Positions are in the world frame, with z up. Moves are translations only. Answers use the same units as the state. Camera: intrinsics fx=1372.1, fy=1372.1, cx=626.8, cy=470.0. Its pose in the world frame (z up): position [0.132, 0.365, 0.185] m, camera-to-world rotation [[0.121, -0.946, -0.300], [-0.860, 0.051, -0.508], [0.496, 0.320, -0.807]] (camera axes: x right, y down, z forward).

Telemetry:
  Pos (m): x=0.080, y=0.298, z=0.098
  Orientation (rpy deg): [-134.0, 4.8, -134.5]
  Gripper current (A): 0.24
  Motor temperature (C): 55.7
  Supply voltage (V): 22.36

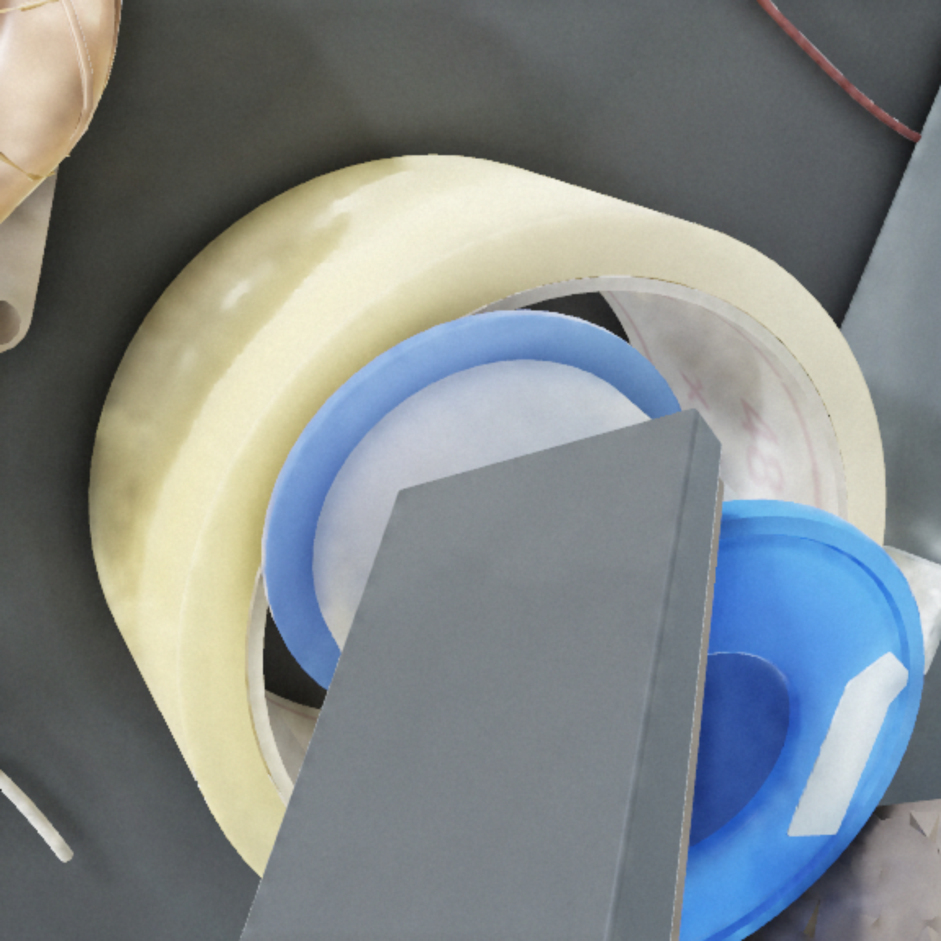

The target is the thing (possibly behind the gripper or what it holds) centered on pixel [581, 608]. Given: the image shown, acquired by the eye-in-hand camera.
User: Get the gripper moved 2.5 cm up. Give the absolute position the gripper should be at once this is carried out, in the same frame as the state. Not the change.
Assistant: x=0.080, y=0.298, z=0.123
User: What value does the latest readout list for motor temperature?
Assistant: 55.7 C
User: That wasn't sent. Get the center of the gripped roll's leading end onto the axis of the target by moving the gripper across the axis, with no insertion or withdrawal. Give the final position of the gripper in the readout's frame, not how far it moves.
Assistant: x=0.065, y=0.280, z=0.098
